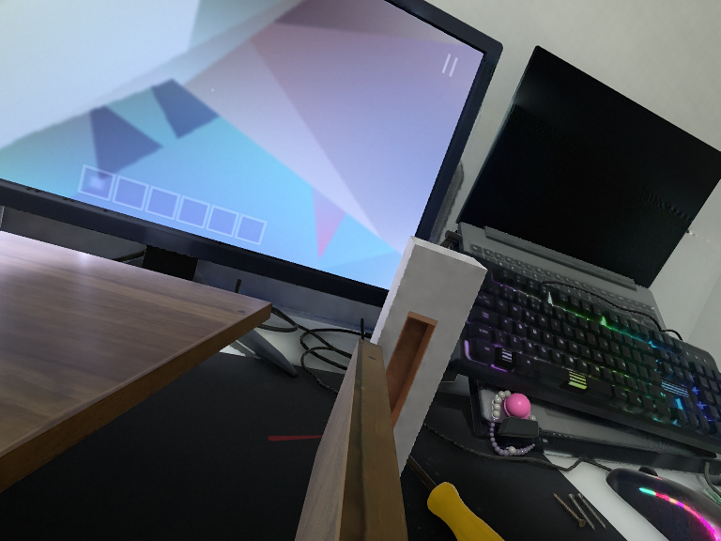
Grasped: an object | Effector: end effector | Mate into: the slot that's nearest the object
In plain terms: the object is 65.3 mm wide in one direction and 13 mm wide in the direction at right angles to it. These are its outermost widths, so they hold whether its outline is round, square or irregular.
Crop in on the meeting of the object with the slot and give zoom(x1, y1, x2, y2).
zoom(160, 161, 540, 541)
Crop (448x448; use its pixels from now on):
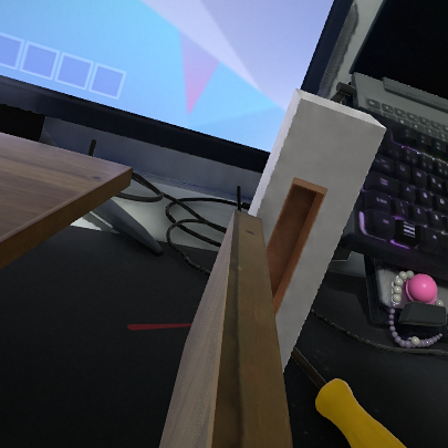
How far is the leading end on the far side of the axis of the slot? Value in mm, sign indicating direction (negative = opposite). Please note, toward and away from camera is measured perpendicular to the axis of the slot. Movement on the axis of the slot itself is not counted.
9
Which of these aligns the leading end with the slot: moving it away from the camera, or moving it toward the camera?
toward
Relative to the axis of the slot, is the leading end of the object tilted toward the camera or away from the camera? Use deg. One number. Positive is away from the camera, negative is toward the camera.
8
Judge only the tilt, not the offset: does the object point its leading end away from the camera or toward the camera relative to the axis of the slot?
away
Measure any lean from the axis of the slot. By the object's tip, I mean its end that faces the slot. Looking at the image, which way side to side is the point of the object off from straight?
Left
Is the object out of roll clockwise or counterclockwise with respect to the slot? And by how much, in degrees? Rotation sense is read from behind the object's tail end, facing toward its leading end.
0°
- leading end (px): [223, 281]
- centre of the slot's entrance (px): [282, 253]
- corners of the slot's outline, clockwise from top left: [293, 183], [324, 194], [273, 320], [243, 309]
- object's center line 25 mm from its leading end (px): [220, 303]
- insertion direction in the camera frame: [0.05, -0.20, 0.98]
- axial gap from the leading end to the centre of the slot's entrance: 13 mm
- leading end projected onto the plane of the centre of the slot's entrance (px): [225, 268]
